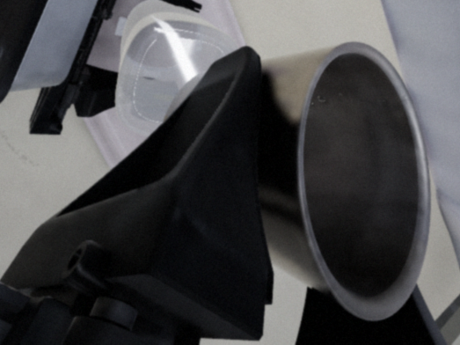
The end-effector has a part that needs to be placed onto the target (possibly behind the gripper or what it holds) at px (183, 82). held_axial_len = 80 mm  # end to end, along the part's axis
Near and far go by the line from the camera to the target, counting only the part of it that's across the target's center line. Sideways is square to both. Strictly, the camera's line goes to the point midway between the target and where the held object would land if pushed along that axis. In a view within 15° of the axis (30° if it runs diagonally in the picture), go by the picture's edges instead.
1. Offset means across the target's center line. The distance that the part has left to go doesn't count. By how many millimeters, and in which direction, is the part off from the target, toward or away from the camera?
29 mm away from the camera

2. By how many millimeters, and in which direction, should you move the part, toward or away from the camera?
29 mm toward the camera

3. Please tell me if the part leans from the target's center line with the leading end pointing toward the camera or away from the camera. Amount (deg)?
Away, 9 degrees

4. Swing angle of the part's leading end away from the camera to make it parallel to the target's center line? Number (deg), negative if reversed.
-9

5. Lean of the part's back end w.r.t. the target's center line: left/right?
Right

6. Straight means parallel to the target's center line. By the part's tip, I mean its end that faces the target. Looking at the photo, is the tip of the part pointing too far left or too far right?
It's pointing too far left.

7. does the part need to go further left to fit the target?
yes
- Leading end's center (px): (225, 137)
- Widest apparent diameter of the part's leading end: 155 px
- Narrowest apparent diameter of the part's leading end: 116 px
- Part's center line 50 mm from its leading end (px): (301, 147)
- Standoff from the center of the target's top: 20 mm
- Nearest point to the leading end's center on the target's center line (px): (188, 95)
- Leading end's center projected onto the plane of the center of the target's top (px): (216, 119)
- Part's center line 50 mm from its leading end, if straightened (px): (266, 210)
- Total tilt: 27 degrees
